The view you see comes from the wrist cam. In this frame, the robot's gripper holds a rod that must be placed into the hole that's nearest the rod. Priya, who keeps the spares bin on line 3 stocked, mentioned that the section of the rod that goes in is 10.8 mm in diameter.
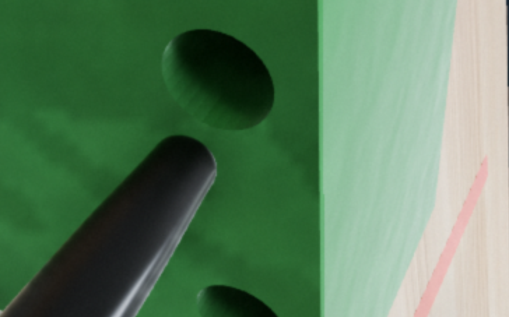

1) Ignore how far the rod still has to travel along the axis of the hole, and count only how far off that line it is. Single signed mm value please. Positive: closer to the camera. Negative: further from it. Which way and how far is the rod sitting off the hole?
-3.9
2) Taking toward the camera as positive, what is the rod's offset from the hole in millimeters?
-3.9 mm
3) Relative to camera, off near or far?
Far
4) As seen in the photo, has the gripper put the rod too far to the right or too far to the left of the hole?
It has put it too far to the right.
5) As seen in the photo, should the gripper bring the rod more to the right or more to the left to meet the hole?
It should bring it more to the left.
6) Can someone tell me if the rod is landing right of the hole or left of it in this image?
It's landing right of it.
